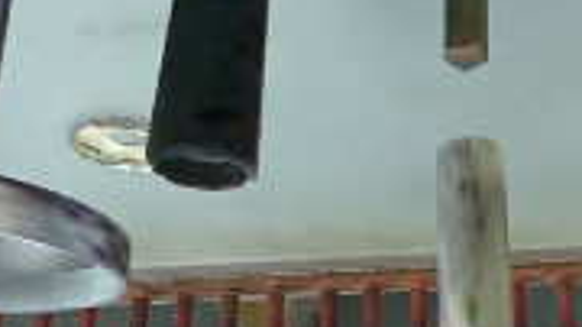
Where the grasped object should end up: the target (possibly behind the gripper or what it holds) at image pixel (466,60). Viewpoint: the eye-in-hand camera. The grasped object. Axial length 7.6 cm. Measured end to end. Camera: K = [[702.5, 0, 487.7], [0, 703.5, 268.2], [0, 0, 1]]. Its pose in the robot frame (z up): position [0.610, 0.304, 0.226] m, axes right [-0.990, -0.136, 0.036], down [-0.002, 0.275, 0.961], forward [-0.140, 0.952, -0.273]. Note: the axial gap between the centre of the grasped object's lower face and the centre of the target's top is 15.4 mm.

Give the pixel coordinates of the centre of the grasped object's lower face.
(470, 155)

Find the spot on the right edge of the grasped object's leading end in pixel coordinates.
(503, 154)

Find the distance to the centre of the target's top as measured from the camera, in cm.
13.3 cm

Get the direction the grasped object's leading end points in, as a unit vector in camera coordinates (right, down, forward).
[-0.04, -0.92, 0.40]

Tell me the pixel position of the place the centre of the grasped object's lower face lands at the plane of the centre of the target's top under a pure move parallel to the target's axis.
(467, 81)

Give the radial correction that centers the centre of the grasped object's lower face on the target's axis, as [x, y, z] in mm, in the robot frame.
[1.1, -7.3, 0.0]

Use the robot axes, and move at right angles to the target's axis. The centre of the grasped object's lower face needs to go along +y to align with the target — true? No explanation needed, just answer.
No

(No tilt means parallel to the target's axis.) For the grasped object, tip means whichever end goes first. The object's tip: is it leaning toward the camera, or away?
away

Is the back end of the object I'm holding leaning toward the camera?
Yes.

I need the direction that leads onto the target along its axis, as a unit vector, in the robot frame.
[0.00, 0.00, -1.00]

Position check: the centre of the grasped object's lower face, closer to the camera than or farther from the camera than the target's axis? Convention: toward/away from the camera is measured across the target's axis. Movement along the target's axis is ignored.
Farther

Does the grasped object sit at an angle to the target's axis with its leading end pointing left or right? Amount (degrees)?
0°

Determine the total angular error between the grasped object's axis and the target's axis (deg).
7°
